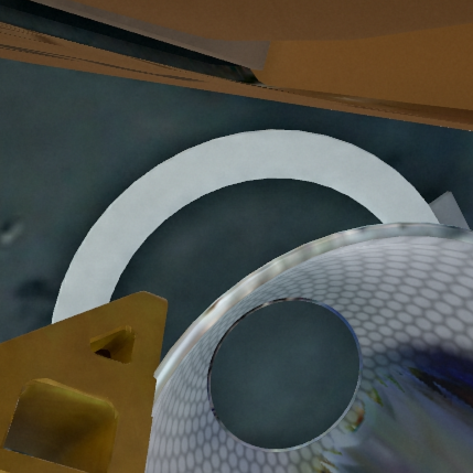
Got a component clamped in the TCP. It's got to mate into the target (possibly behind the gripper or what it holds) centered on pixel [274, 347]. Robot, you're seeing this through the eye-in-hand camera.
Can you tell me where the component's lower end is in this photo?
(287, 375)

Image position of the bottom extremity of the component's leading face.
(287, 458)

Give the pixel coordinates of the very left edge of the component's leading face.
(198, 387)

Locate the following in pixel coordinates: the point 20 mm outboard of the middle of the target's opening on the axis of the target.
(306, 380)

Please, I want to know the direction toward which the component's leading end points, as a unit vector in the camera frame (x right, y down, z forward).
[-0.34, -0.21, 0.92]

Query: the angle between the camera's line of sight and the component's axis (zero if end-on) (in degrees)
28

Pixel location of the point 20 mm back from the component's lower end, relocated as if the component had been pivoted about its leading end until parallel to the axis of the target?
(325, 417)

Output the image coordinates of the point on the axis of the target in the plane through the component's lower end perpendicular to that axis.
(305, 379)

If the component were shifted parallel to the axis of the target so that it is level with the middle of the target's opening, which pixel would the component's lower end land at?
(257, 343)

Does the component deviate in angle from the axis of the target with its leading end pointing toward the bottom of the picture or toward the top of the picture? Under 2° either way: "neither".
neither

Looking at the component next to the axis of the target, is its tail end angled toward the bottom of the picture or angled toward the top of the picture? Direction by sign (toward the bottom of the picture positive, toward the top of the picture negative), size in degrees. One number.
1

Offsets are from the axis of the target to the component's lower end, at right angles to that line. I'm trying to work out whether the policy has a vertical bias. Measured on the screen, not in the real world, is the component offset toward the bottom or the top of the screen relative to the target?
Top

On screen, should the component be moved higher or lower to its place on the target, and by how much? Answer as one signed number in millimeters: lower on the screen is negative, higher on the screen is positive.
-1.3 mm

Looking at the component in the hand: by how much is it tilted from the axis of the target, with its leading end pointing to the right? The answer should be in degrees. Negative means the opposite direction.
0
